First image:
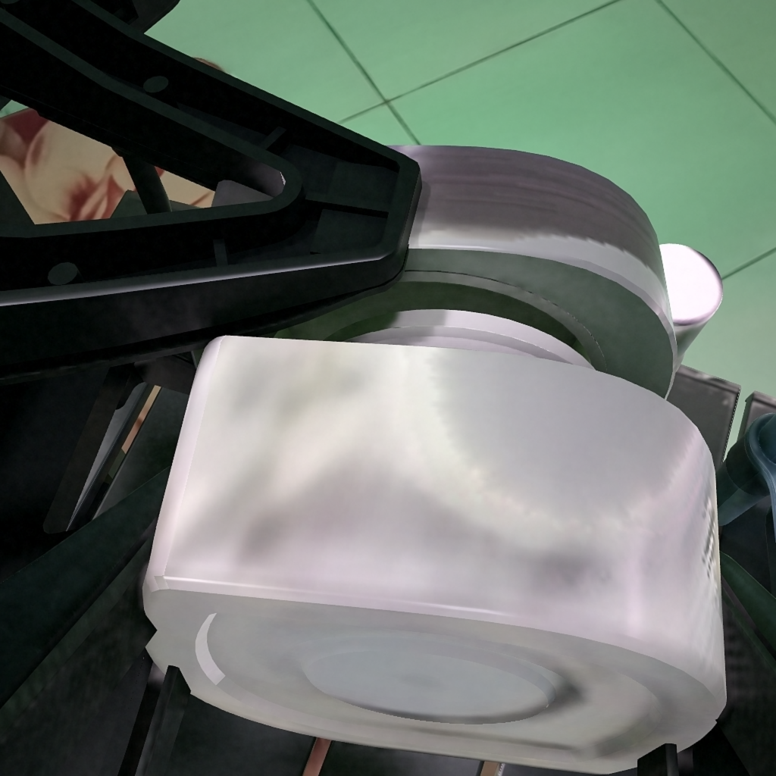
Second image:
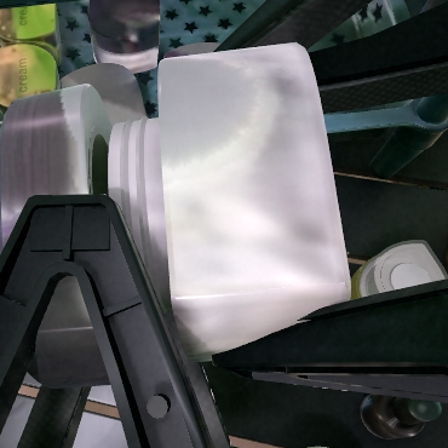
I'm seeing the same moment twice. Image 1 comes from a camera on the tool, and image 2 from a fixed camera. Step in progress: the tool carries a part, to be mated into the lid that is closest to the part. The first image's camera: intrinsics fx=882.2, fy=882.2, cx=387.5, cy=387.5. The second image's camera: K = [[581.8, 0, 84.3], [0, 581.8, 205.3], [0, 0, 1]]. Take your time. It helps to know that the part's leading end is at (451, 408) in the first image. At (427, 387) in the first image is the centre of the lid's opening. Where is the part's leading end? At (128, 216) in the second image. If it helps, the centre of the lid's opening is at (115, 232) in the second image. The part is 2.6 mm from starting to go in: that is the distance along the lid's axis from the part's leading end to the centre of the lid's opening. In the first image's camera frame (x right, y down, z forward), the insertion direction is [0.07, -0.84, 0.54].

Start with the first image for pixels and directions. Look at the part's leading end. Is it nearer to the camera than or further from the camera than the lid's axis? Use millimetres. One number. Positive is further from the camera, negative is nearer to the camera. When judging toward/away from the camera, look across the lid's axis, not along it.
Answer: 0
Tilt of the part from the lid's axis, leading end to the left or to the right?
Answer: right
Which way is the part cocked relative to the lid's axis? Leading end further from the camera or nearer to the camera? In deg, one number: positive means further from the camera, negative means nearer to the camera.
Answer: +1
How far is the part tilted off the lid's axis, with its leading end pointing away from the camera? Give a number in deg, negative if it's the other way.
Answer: +1
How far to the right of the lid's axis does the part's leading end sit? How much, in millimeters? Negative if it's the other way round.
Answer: +3
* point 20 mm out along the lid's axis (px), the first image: (418, 547)
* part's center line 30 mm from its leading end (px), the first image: (423, 668)
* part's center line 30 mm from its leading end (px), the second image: (294, 201)
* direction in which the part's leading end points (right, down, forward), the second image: [-0.97, 0.10, 0.23]
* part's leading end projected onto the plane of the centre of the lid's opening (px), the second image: (114, 218)
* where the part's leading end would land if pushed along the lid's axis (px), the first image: (451, 389)
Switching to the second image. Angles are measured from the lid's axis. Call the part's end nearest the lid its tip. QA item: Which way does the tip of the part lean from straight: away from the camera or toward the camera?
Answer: The tip leans 2° away from the camera.
